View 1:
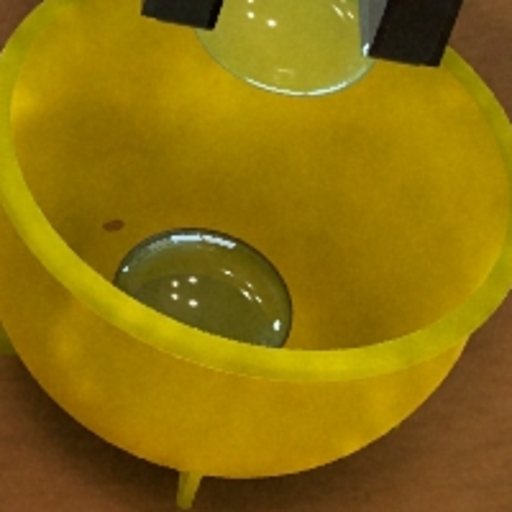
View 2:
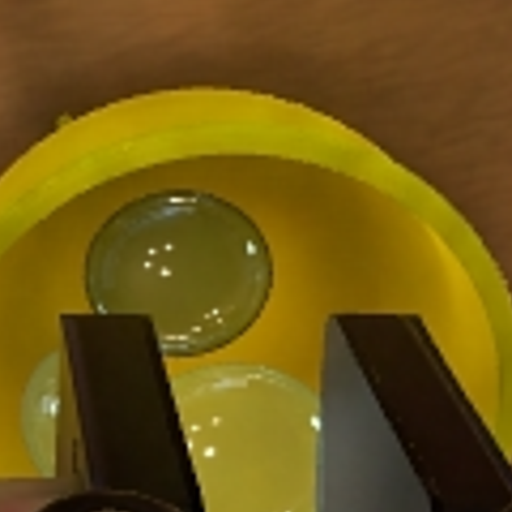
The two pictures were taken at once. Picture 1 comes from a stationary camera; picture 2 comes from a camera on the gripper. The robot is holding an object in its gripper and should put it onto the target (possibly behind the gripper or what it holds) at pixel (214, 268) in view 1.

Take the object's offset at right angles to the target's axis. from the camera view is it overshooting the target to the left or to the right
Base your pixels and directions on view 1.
to the left
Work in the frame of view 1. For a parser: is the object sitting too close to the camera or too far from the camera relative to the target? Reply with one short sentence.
It is too far from the camera.
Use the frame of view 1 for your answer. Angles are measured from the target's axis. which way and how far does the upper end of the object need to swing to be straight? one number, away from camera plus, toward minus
+2°
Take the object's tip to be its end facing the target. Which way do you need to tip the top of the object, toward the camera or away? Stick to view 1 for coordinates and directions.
away
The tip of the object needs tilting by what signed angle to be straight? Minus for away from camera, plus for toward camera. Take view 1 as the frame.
+2°
